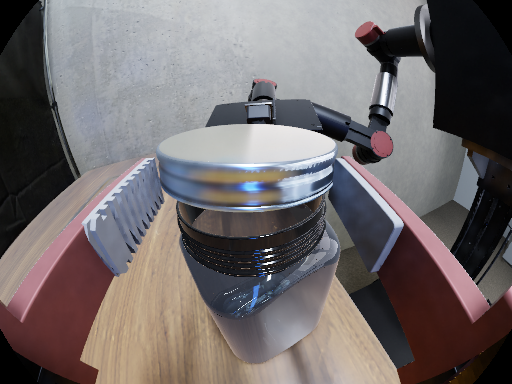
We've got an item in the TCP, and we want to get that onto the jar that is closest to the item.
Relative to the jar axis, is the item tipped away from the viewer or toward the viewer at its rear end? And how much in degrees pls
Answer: 0°
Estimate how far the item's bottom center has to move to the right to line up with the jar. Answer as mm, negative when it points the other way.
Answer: 0
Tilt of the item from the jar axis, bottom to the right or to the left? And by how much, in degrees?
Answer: 5° left
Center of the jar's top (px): [249, 189]
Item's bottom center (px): [247, 167]
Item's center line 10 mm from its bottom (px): [247, 147]
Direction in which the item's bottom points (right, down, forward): [0.00, 0.89, 0.46]
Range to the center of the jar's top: 10.2 cm
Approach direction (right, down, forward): [0.08, 0.88, 0.46]
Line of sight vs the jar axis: 63°
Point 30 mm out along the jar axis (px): [243, 130]
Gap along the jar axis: 12 mm
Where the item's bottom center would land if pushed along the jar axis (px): [249, 189]
